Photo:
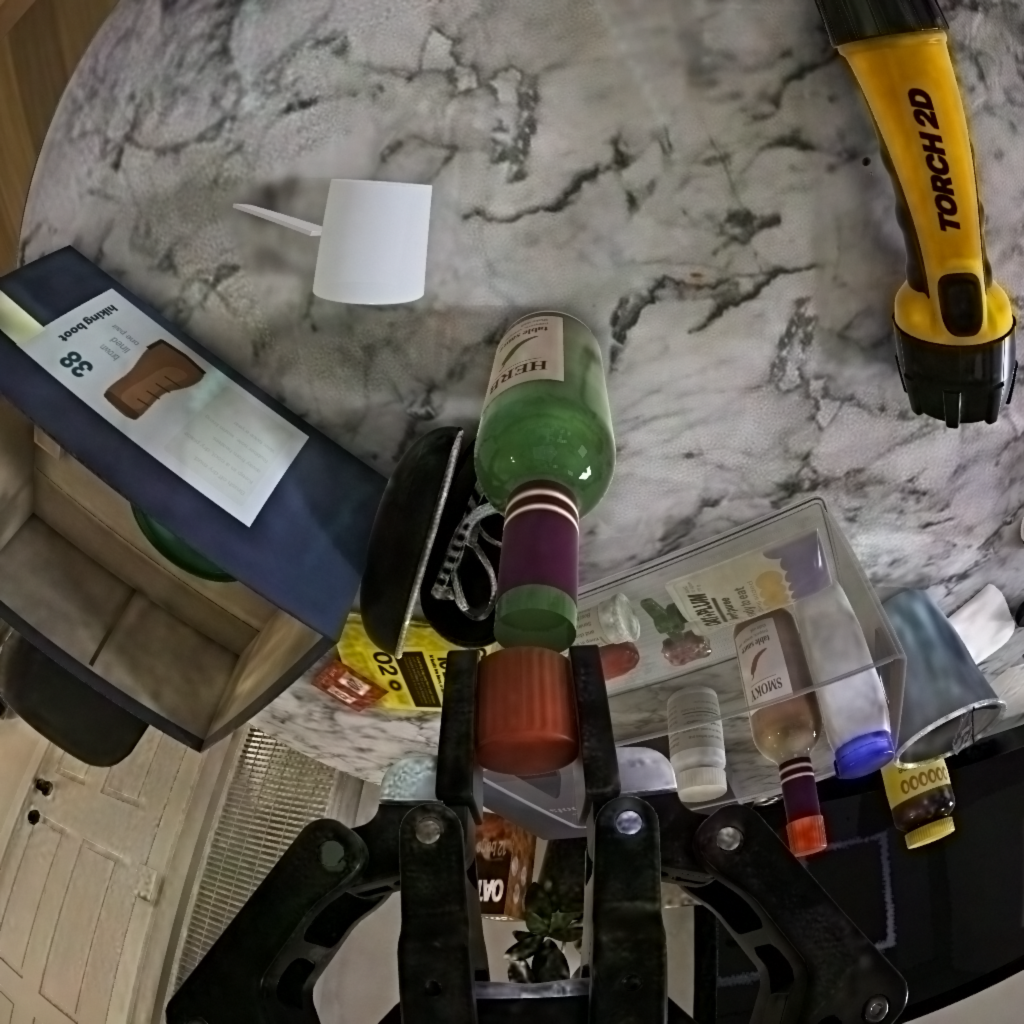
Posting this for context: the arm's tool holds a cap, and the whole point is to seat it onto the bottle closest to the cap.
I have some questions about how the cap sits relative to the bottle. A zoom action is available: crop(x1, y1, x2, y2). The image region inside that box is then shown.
crop(420, 570, 640, 790)
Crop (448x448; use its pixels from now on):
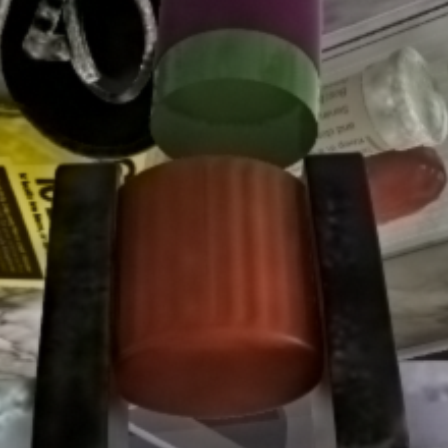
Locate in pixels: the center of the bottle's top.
(233, 131)
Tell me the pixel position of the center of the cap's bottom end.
(210, 212)
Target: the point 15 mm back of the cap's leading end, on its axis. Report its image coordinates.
(214, 326)
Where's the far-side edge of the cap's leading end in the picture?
(207, 262)
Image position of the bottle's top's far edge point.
(229, 178)
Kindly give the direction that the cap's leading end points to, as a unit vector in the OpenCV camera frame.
[-0.01, -0.65, 0.76]
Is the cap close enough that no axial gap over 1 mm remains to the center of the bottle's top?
no
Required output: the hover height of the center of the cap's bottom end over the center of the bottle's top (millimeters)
11
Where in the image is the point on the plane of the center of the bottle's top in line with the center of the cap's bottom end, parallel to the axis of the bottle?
(216, 138)
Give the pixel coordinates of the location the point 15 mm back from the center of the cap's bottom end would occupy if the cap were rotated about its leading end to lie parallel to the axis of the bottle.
(201, 326)
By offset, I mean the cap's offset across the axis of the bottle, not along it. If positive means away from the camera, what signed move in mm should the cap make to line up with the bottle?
-2 mm
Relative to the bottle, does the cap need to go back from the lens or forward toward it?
Forward toward the lens, 2 mm.
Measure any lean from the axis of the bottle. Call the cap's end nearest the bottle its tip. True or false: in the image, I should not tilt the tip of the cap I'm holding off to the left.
True
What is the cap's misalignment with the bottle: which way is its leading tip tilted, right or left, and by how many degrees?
Left, 5 degrees
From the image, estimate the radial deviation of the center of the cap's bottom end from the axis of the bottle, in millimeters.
3
